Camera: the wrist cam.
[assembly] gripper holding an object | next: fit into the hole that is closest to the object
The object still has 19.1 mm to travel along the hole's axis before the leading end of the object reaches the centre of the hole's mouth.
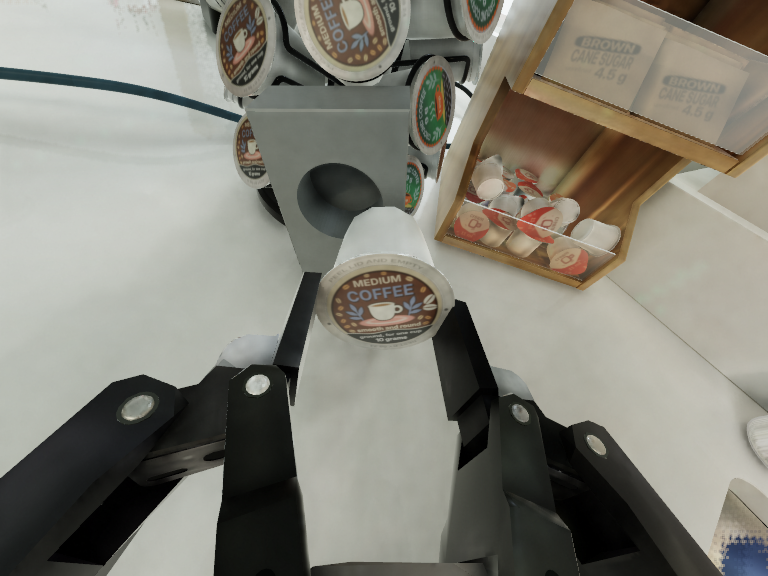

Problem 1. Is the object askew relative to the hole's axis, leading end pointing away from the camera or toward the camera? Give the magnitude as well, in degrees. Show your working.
Leading end at [384, 240]
30 mm back along its center line: [384, 281]
If it were straight, that would be at [380, 288]
The difference has a component of 6.4 px toward the camera
At about 1.6 px/mm, that's 6.4 / 1.6 = 4.0 mm
Its rear end leans asin(4.0 / 30) = 8° that way, so its leading end points away from the camera
=> away, 8°

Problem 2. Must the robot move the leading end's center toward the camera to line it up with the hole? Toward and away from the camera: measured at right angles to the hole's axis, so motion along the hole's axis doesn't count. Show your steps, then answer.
Leading end at [384, 240], hole at [340, 205]
Gap along the axis ≈ 19.1 mm
Pushed straight in, it lands at [385, 217]
Its miss has a component of 2.3 px away from the camera
Scale that way ≈ 1.62 px/mm
Offset = 2.3 / 1.62 = 1.4 mm
=> yes

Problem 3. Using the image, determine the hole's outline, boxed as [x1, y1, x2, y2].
[296, 162, 383, 238]

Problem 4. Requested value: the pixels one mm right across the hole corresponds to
2.0

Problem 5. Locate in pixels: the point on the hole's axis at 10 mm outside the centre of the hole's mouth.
[337, 217]

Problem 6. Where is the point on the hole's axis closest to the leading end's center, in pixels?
[334, 228]
